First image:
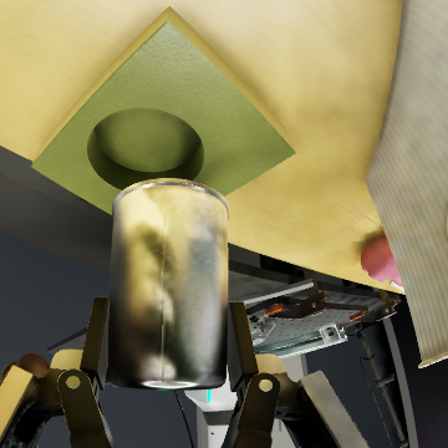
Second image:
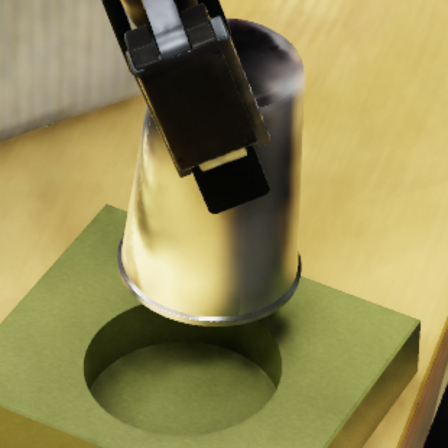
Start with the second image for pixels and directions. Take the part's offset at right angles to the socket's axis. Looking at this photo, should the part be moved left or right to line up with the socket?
It should be moved left.
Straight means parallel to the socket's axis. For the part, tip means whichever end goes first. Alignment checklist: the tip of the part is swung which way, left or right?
left
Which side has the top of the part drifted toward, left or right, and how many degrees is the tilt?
Right, 4°
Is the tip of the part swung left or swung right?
It's swung left.
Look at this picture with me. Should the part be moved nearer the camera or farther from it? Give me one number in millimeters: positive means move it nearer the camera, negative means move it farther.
+18.9 mm
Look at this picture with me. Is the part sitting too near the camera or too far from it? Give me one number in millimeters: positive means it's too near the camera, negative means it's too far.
-18.9 mm
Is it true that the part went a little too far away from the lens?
Yes
